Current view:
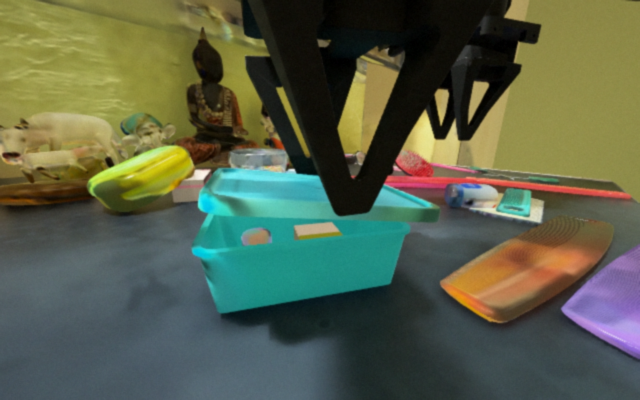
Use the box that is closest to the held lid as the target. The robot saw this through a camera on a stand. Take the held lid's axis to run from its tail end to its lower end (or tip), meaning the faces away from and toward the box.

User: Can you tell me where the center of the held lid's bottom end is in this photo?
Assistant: (319, 197)

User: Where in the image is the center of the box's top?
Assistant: (302, 216)

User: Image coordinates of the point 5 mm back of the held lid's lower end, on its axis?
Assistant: (320, 188)

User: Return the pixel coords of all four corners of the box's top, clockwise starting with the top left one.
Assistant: (211, 205), (362, 196), (420, 230), (184, 256)

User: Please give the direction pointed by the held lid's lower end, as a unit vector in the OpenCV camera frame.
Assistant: [-0.14, 0.96, 0.24]

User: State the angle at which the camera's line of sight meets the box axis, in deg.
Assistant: 70

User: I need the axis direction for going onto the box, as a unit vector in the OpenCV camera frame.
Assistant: [-0.02, 0.96, 0.28]

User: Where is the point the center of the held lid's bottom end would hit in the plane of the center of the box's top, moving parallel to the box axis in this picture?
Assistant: (318, 221)

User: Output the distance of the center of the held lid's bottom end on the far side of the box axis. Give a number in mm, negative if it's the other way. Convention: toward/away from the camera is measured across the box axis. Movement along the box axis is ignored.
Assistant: -8.9

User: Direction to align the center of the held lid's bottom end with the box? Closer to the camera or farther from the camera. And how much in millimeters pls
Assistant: 8.9 mm farther

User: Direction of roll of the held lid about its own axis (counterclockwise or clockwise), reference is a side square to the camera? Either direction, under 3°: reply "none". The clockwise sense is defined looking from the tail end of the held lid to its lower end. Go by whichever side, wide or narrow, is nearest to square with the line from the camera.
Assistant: Counterclockwise

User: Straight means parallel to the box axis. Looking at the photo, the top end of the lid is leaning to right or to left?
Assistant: right

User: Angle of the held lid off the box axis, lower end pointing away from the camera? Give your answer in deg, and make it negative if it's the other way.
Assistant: -2

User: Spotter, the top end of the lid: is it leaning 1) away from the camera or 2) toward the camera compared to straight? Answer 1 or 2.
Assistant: 1
